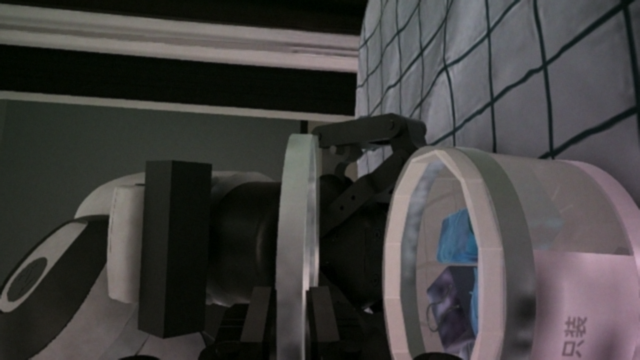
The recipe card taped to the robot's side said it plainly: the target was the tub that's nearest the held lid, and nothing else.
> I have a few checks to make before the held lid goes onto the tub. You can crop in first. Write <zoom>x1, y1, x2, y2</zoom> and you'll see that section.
<zoom>210, 30, 540, 360</zoom>
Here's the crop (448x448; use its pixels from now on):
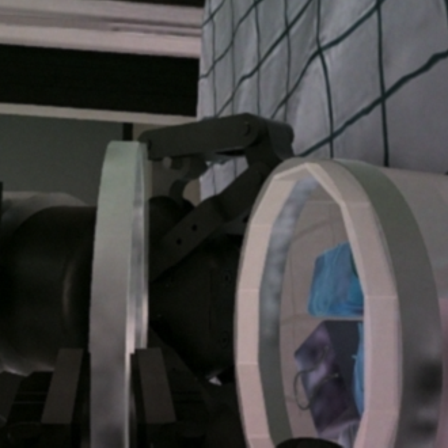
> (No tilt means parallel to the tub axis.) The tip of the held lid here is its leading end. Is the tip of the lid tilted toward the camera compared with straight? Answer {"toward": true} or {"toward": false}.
{"toward": true}
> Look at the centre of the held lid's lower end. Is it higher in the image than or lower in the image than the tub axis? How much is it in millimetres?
0.5 mm higher
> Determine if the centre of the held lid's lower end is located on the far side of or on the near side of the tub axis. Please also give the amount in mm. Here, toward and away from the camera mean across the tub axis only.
7.2 mm to the far side
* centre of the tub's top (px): (287, 333)
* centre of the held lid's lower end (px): (142, 328)
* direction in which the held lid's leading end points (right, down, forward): [1.00, 0.02, -0.03]
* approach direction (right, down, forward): [0.98, 0.05, 0.17]
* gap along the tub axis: 39.1 mm
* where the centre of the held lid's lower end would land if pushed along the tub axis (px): (278, 331)
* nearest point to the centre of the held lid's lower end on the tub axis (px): (147, 330)
